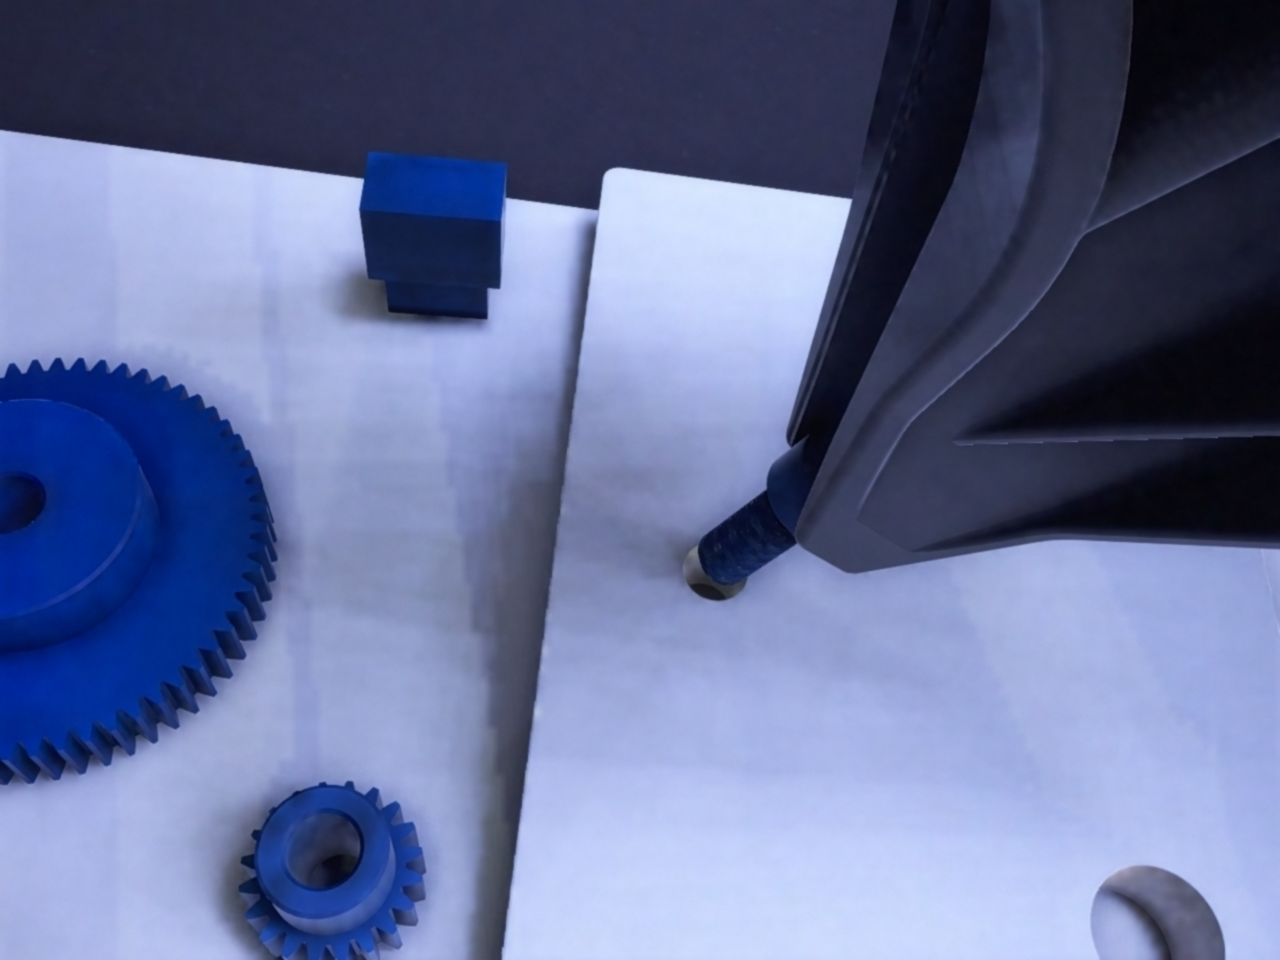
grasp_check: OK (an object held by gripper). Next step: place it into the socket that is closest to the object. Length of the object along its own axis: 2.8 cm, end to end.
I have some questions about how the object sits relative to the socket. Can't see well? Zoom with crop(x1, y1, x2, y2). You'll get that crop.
crop(620, 450, 810, 640)
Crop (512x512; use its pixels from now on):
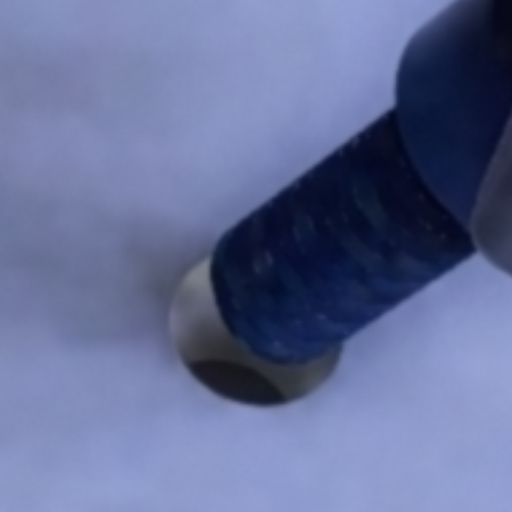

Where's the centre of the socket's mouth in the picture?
(257, 325)

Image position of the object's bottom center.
(269, 296)

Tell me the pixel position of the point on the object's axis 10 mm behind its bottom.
(379, 219)

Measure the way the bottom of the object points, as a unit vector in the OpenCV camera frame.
[-0.49, 0.43, 0.76]

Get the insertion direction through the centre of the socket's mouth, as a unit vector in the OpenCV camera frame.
[-0.11, 0.51, 0.86]

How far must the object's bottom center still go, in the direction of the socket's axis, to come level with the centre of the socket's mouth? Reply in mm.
3 mm

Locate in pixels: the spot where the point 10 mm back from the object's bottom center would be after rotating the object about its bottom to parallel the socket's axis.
(303, 204)

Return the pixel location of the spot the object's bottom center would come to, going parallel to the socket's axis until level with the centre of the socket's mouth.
(260, 322)

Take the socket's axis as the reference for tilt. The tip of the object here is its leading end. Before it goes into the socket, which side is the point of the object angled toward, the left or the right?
It's angled toward the left.

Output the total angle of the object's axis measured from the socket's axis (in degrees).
23
